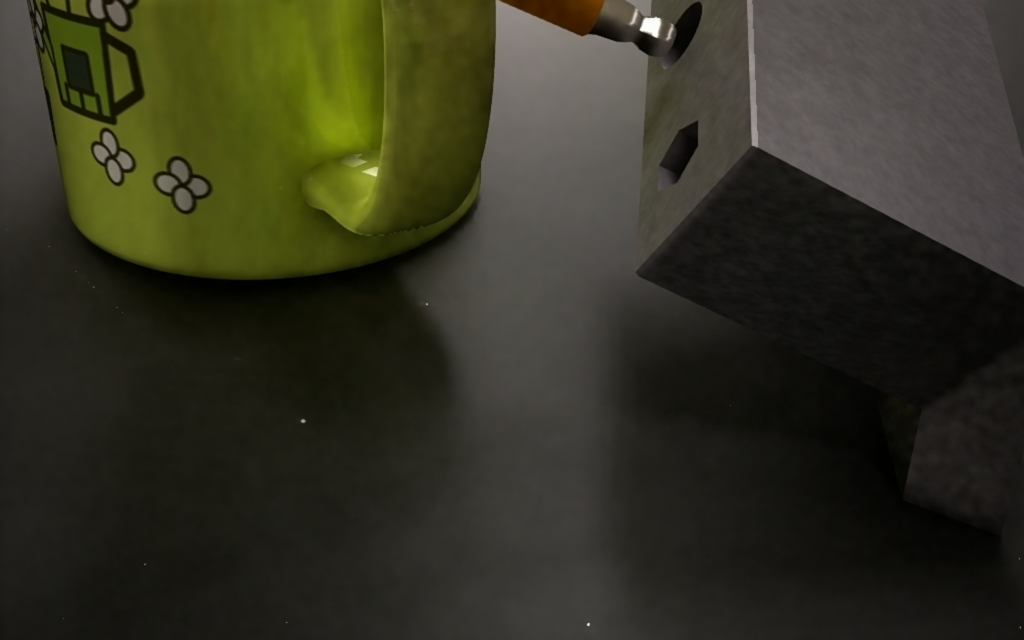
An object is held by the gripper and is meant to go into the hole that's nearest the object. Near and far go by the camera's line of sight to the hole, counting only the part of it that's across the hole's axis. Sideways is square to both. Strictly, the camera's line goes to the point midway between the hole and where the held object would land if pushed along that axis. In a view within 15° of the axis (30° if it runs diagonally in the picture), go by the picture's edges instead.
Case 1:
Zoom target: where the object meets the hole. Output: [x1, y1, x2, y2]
[580, 0, 780, 200]
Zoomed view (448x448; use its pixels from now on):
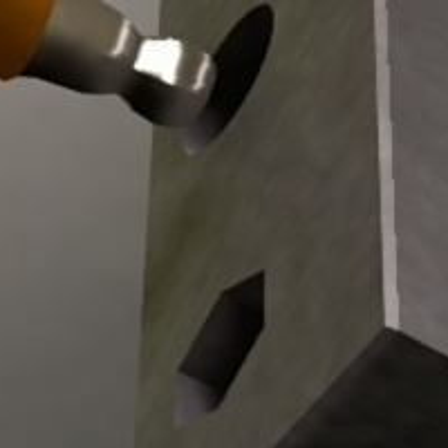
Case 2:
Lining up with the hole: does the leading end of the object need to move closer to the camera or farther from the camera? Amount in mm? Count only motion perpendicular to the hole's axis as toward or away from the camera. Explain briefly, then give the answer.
Leading end at (202, 95), hole at (227, 79)
Gap along the axis ≈ 2.5 mm
Pushed straight in, it lands at (236, 114)
Its miss has a component of 24.9 px closer to the camera
Scale that way ≈ 5.03 px/mm
Offset = 24.9 / 5.03 = 5.0 mm
So: 5.0 mm farther
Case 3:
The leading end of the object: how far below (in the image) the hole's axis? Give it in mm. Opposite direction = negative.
+1.6
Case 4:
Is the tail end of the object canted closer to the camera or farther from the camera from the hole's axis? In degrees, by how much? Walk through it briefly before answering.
If it were straight, the object would be seen about 73° from end-on
It's seen about 76° from end-on
Its tail end leans 76 - 73 = 3° farther from the camera, so its leading end points closer to the camera
So: 3° farther
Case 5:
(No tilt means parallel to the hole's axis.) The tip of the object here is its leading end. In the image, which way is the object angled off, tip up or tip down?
Tip up
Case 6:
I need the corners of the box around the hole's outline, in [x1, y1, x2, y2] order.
[182, 4, 274, 153]
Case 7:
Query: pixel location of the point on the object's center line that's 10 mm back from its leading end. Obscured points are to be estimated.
(51, 30)
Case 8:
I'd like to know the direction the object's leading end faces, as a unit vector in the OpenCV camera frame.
[0.92, 0.34, 0.20]
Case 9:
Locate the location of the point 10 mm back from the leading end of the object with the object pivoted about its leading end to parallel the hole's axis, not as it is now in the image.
(59, 18)
